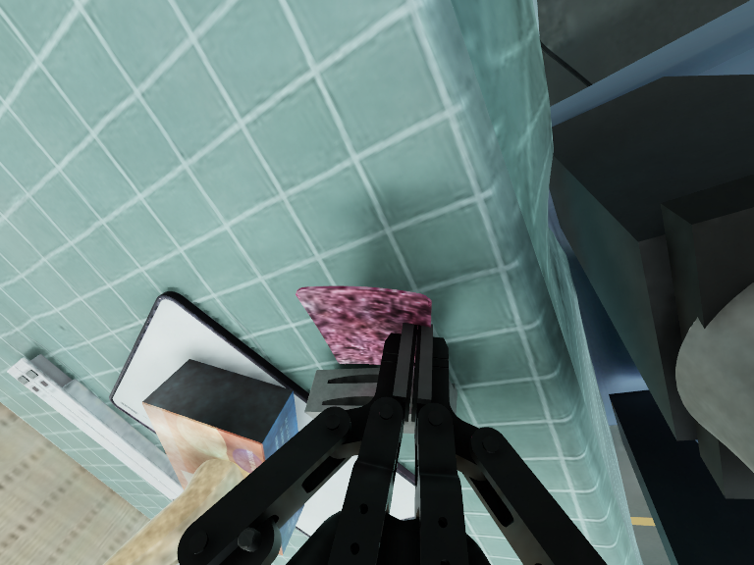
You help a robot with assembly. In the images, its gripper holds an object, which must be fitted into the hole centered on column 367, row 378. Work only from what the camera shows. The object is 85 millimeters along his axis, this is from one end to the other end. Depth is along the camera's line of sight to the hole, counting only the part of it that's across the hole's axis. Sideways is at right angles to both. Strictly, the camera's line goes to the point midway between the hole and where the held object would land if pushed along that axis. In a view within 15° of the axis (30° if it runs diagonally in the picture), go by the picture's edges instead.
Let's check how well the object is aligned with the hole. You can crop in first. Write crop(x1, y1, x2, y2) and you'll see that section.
crop(200, 200, 510, 510)
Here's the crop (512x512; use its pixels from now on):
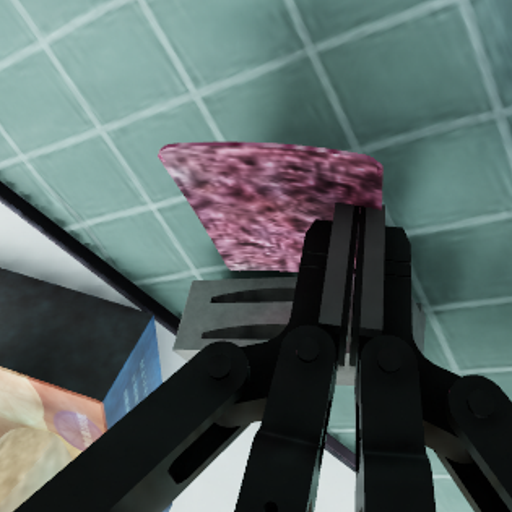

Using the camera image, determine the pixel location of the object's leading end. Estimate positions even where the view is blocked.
(303, 273)

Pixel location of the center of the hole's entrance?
(277, 294)

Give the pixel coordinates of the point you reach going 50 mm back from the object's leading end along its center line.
(284, 214)

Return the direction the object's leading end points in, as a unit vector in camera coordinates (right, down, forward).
[0.12, 0.56, 0.82]

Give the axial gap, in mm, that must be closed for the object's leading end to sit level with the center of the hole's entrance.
6.6 mm

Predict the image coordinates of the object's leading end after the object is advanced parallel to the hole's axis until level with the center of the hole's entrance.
(309, 282)

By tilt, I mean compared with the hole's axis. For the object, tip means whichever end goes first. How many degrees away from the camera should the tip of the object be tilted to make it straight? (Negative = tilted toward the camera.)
-16°

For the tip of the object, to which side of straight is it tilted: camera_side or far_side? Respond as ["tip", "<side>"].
["tip", "far_side"]

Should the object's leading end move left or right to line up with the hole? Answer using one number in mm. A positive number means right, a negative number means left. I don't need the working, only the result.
-12.2

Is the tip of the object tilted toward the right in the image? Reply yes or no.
no
